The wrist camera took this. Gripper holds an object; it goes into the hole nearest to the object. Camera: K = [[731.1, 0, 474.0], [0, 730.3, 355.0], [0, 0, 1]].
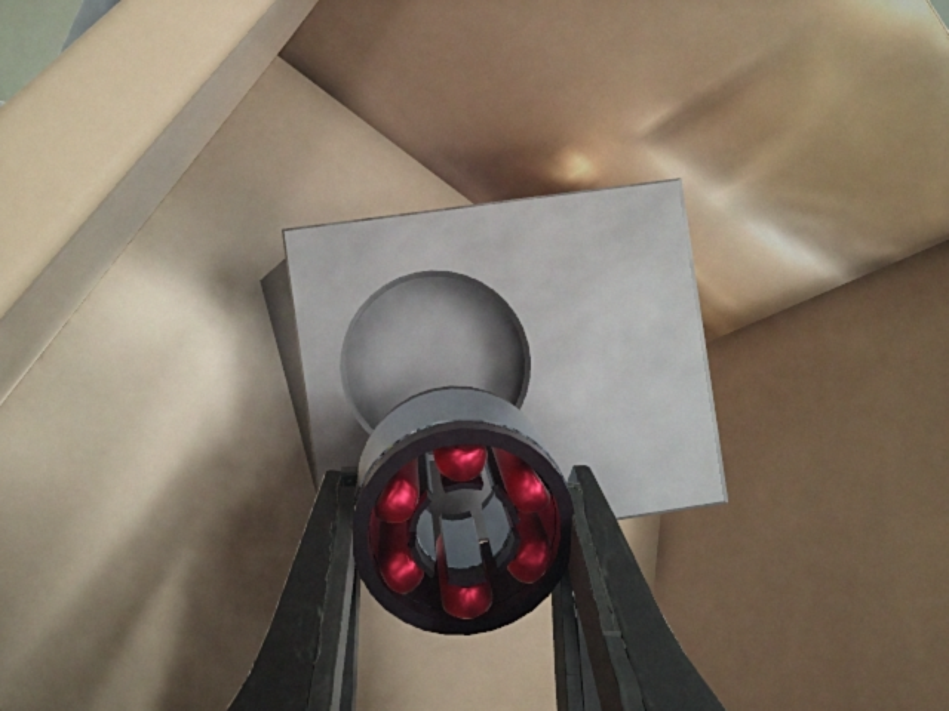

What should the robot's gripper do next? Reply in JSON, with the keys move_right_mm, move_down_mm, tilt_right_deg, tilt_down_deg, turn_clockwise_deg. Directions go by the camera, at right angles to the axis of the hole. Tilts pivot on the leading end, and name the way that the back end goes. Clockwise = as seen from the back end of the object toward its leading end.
{"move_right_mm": -3.3, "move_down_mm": -20.7, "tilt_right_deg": -3, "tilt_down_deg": -14, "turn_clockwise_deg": 0}
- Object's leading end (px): (454, 475)
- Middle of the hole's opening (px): (436, 365)
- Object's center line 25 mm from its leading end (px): (465, 538)
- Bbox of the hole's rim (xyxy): [340, 270, 530, 460]
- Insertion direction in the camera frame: [-0.06, 0.02, 1.00]
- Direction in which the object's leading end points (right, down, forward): [-0.10, -0.23, 0.97]
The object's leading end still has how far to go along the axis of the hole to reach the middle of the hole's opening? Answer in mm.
Unclear from nearly end-on: probably 5 to 21 mm. A side view would settle it.
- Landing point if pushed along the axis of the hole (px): (451, 464)
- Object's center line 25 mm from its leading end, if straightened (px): (458, 499)
